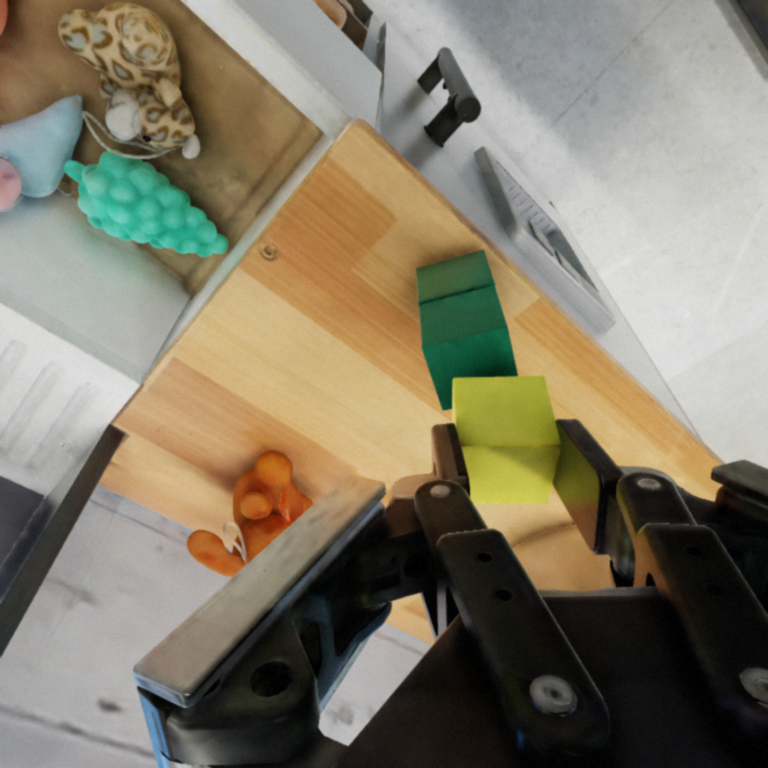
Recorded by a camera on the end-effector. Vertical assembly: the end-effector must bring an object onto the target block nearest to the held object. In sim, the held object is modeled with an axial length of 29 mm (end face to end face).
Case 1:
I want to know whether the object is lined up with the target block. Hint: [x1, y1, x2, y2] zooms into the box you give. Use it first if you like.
[380, 270, 640, 530]
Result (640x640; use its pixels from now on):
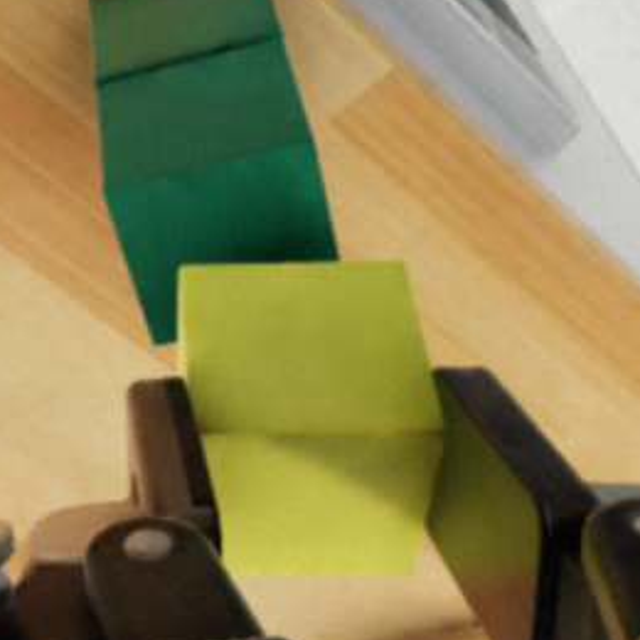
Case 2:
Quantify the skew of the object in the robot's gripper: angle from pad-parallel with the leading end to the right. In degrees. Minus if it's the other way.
3
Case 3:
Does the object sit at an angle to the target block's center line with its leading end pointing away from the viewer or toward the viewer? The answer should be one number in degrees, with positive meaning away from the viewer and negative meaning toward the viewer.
-4
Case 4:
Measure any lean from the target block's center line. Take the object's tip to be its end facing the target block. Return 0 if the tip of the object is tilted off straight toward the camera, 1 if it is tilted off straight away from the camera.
0
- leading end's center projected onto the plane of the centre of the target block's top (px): [274, 294]
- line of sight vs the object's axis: 46°
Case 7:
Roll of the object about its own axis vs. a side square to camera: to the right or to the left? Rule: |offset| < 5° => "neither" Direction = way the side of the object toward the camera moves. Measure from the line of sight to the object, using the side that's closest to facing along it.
right
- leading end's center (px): [283, 337]
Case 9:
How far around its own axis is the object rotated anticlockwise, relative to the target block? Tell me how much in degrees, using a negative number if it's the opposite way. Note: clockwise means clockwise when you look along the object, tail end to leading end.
-14
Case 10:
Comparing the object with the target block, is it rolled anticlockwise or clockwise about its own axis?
clockwise
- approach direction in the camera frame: [0.01, -0.62, 0.79]
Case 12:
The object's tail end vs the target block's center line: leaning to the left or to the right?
left
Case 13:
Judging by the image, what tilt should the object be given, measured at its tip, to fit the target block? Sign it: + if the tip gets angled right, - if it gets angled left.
-3°
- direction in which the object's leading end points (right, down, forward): [0.04, -0.69, 0.73]
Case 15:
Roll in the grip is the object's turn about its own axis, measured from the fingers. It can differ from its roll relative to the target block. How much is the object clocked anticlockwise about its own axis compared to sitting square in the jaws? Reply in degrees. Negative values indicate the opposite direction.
1
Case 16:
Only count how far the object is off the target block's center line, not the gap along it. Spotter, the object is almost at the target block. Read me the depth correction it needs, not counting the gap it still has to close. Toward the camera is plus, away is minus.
+9.4 mm
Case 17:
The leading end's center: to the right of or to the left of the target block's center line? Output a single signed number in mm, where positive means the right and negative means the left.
4.8
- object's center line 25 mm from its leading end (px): [304, 481]
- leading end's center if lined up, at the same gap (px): [237, 293]
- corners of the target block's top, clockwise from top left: [100, 194], [315, 139], [351, 304], [153, 350]
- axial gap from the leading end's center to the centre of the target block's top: 9.4 mm
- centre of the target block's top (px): [229, 251]
